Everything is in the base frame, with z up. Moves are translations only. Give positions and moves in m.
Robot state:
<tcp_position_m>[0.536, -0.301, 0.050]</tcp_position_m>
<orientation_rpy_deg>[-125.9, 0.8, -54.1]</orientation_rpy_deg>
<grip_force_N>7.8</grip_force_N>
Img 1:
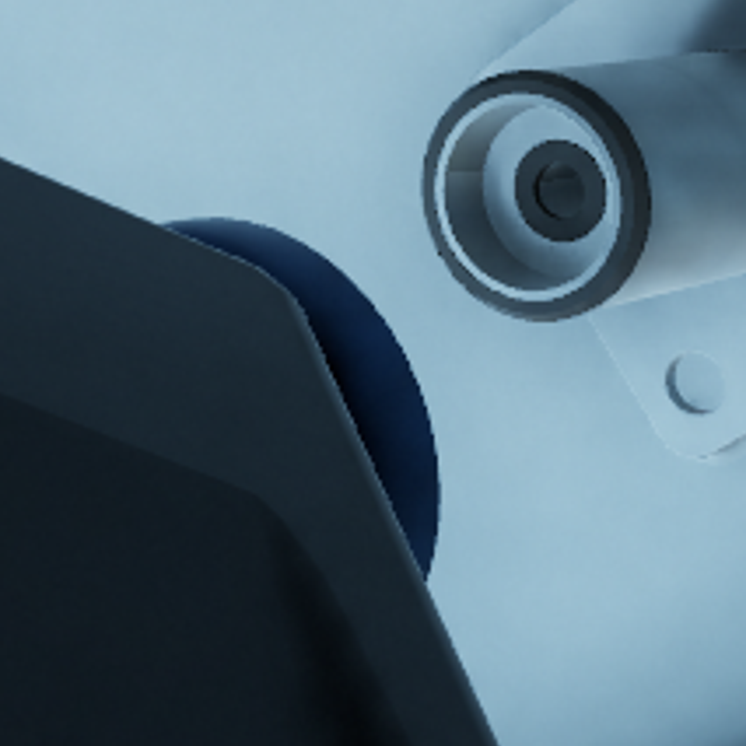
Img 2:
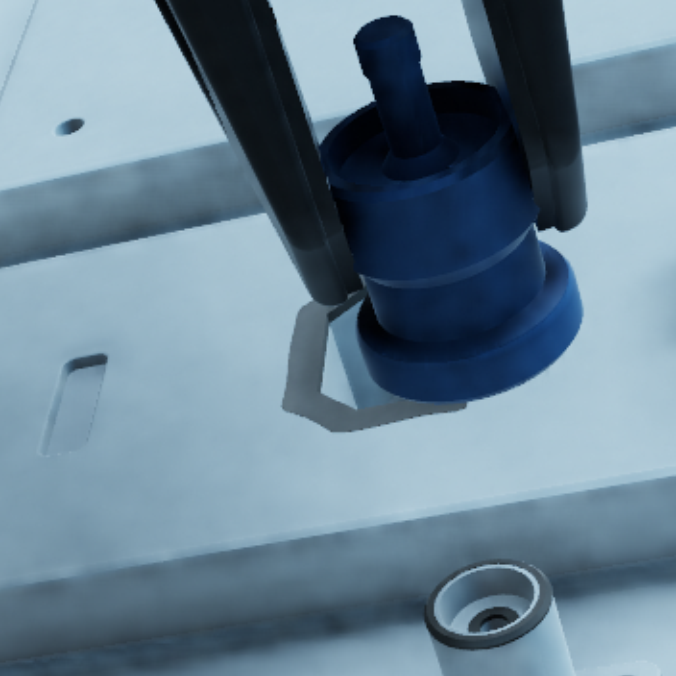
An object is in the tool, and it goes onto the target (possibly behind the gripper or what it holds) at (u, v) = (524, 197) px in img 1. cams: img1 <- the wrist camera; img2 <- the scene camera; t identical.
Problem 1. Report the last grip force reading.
7.8 N

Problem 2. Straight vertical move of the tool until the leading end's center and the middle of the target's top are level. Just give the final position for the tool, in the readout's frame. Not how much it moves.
[0.536, -0.301, 0.034]
